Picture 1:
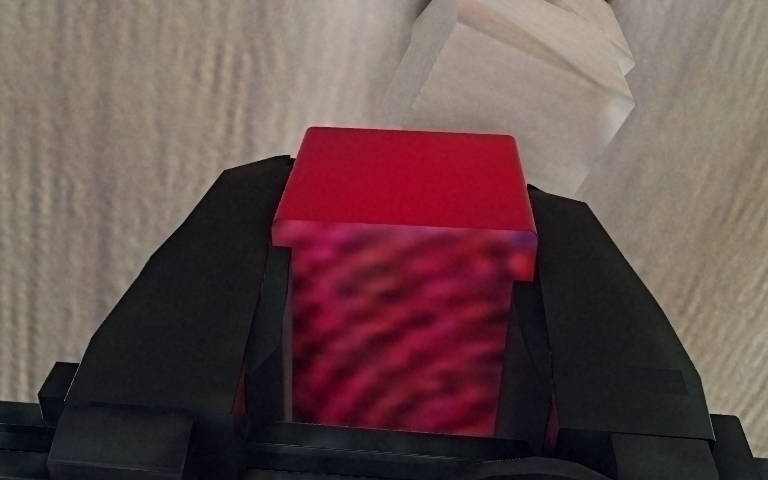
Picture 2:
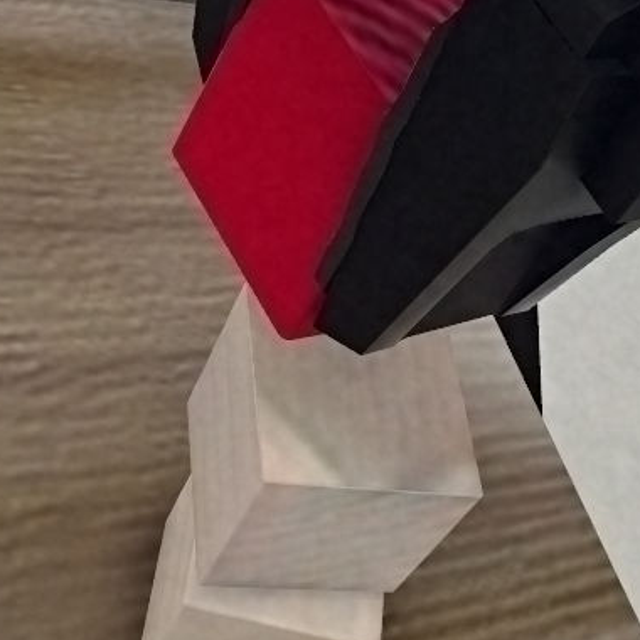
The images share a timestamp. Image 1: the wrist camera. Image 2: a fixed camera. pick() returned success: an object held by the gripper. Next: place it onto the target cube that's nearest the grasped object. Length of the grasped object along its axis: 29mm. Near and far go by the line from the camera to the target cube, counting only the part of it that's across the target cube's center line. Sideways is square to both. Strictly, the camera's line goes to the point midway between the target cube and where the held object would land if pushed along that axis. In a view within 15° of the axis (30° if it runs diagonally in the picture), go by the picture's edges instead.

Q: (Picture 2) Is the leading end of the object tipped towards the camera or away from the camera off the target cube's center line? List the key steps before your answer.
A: Leading end at (322, 231)
10 mm back along its center line: (360, 172)
If it were straight, that would be at (353, 173)
The difference has a component of 5.3 px away from the camera
At about 5.71 px/mm, that's 5.3 / 5.71 = 0.9 mm
Its back end leans asin(0.9 / 10) = 5° that way, so its leading end points towards the camera
=> Towards
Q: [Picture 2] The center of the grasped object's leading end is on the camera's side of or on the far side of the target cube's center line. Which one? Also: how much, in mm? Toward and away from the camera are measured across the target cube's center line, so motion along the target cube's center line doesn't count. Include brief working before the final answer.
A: Picture 2: leading end at (322, 231), target cube at (363, 385)
Picture 1: leading end at (406, 225), target cube at (500, 144)
Let g be the gap along the axis, d the offset away from picture 2's camera, and s the offset to the right in picture 2
s ≈ -14.2 mm
In picture 2 it looks 12.4 mm out along the axis: 0.66 g + 0.74 d + 0.05 s = 12.4
In picture 1 it looks 9.4 mm out along the axis: 0.47 g - 0.81 d - 0.36 s = 9.4
Solving: g = 15.6 mm, d = 3.8 mm
=> Far side, 3.8 mm
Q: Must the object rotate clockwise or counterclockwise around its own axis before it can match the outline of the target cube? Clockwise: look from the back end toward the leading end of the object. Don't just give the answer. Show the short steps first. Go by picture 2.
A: Across its leading end, its midline runs from (267, 143) to (381, 324)
Matched to the target cube, that would run from (307, 149) to (338, 323)
So it's rolled about 23° counterclockwise
=> Clockwise
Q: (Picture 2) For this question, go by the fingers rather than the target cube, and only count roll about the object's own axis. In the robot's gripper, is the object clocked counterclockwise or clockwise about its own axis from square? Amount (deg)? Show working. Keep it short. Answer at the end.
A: Across its leading end, its midline runs from (267, 143) to (381, 324)
Square in the fingers, that would run from (270, 143) to (378, 325)
So it's rolled about 2° counterclockwise
=> Counterclockwise, 2°
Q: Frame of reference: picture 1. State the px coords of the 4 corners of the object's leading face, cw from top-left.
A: (305, 125), (516, 134), (498, 316), (307, 307)
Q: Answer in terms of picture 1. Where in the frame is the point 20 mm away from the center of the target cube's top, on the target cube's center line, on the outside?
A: (509, 214)
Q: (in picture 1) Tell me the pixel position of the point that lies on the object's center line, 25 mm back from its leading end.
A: (401, 320)
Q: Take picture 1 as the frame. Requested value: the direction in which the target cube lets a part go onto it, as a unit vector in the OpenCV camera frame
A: [0.05, -0.56, 0.83]
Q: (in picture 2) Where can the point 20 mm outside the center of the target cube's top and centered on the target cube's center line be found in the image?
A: (429, 289)
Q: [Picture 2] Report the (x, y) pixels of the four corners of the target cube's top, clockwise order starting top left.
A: (243, 277), (446, 307), (487, 496), (263, 479)
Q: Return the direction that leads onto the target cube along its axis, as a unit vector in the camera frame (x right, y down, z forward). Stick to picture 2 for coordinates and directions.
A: [-0.39, 0.55, 0.73]
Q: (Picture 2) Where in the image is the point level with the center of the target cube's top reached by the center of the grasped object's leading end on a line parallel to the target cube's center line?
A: (279, 309)
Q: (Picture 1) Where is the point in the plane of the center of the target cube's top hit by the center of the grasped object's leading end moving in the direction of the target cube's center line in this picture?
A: (409, 171)
